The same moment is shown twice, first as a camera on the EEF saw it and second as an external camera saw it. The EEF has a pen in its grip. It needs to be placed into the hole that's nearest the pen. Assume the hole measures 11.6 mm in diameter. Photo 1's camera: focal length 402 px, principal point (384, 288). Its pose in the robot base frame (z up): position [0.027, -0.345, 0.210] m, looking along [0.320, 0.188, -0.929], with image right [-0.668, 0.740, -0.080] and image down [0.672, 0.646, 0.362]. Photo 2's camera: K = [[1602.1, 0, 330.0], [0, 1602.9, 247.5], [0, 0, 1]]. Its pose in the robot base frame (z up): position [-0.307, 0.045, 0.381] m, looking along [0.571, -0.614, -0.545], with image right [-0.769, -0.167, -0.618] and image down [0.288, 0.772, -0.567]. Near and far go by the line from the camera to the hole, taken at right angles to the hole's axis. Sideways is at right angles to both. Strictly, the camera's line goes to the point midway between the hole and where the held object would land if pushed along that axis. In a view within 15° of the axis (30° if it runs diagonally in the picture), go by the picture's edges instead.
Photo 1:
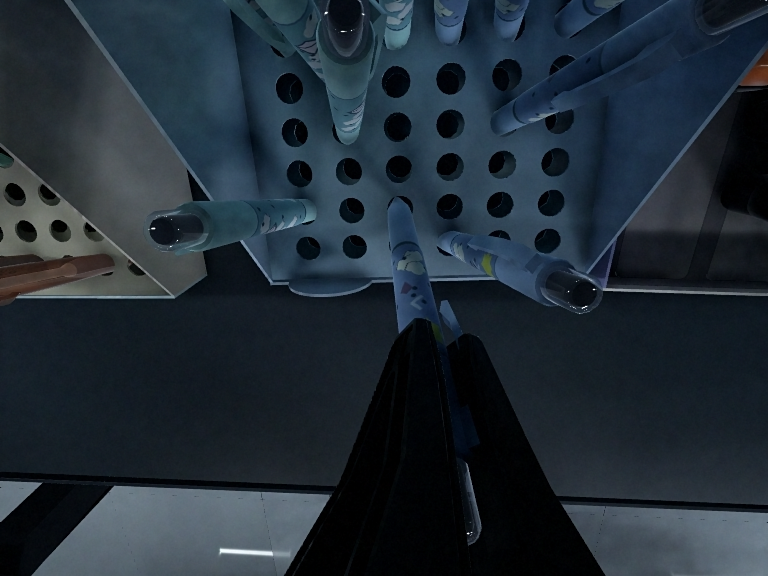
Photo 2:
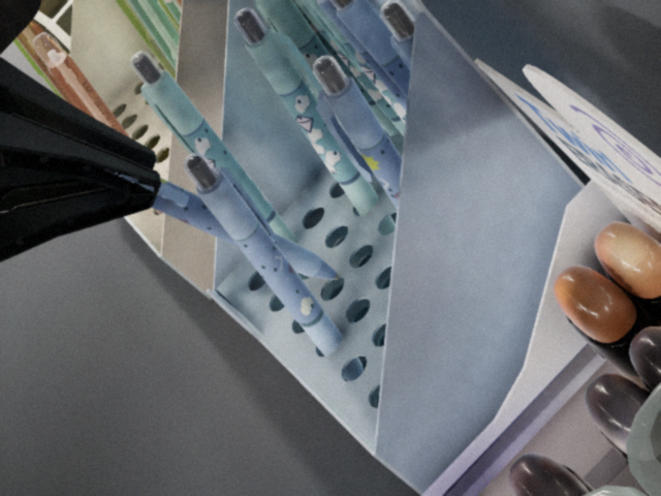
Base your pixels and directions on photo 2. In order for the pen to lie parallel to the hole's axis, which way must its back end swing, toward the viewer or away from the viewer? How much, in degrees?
Away, 7°
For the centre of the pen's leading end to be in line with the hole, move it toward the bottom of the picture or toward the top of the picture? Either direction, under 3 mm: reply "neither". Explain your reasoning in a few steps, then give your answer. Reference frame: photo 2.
Leading end at (337, 277), hole at (332, 288)
Gap along the axis ≈ 0.8 mm
Pushed straight in, it lands at (338, 278)
Its miss has a component of 11.7 px toward the top of the picture
Scale that way ≈ 2.55 px/mm
Offset = 11.7 / 2.55 = 4.6 mm
=> Down
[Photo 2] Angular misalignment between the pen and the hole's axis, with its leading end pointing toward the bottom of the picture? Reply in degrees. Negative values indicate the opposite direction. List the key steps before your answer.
Leading end at (337, 277)
50 mm back along its center line: (243, 233)
If it were straight, that would be at (255, 203)
The difference has a component of 30.5 px toward the bottom of the picture
At about 2.67 px/mm, that's 30.5 / 2.67 = 11.4 mm
Its back end leans asin(11.4 / 50) = 13° that way, so its leading end points toward the top of the picture
=> -13
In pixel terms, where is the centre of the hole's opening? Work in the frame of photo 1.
(400, 208)
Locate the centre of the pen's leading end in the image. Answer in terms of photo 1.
(396, 199)
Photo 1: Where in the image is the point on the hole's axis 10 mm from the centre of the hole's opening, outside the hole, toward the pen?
(399, 213)
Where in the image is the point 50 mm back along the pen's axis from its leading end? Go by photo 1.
(406, 254)
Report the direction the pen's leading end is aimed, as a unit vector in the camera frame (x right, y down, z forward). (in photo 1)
[-0.04, -0.56, 0.83]
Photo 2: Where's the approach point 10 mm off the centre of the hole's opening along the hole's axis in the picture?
(316, 274)
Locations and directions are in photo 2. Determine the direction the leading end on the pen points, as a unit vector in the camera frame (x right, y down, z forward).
[0.70, 0.34, 0.63]
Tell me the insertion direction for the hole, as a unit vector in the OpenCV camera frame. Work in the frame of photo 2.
[0.62, 0.57, 0.55]
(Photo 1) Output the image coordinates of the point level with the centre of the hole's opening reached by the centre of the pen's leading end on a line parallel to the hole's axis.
(396, 198)
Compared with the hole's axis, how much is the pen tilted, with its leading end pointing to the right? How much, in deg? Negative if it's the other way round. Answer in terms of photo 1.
-7
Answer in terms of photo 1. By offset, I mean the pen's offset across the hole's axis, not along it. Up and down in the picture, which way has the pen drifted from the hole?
Up
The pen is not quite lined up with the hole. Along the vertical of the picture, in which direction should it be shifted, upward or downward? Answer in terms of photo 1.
Downward
